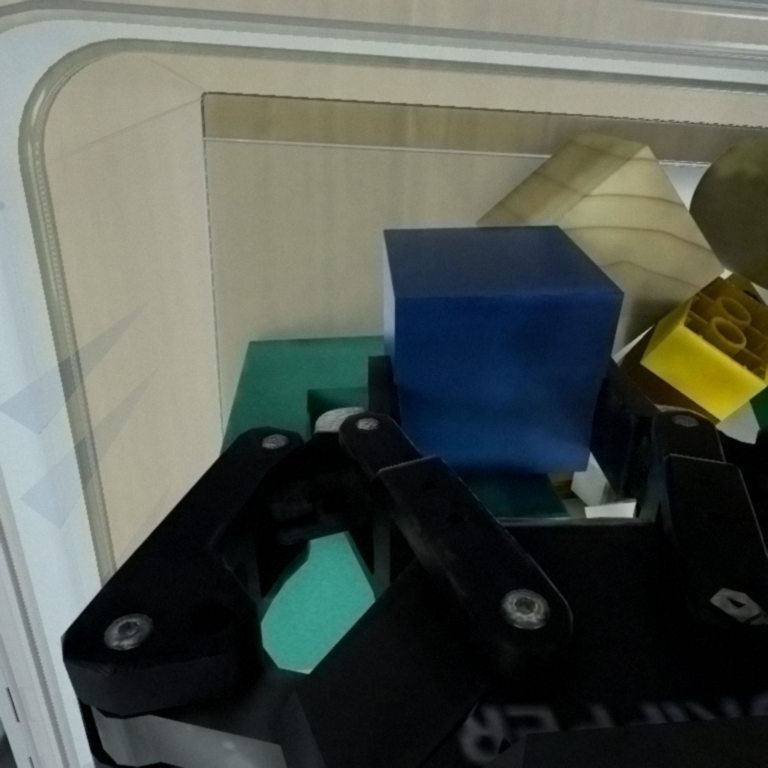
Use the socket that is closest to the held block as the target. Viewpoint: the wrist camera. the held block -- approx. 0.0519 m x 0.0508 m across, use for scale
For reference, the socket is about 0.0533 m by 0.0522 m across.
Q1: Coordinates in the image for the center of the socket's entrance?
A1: (392, 424)
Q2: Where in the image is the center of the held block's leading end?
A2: (474, 421)
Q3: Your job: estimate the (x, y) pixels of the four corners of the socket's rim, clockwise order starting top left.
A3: (307, 389), (460, 381), (499, 468), (303, 480)
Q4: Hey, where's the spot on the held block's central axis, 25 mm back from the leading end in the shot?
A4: (480, 348)
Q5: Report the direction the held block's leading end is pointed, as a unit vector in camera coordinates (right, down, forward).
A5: [0.01, 0.85, 0.52]
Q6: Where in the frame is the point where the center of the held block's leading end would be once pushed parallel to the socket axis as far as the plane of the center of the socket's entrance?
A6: (473, 427)
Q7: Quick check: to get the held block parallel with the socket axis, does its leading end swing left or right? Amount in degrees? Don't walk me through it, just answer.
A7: 0 degrees
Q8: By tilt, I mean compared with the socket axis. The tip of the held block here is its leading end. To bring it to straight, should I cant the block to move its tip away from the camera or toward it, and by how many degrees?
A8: Tip toward the camera, 4°
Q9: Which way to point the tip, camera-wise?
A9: Toward the camera.
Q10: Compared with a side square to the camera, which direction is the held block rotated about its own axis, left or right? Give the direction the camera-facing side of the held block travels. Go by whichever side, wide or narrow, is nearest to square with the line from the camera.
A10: right
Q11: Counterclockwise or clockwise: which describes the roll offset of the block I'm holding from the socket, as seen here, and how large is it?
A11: Clockwise, 2°.
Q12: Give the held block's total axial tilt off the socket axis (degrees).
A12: 4
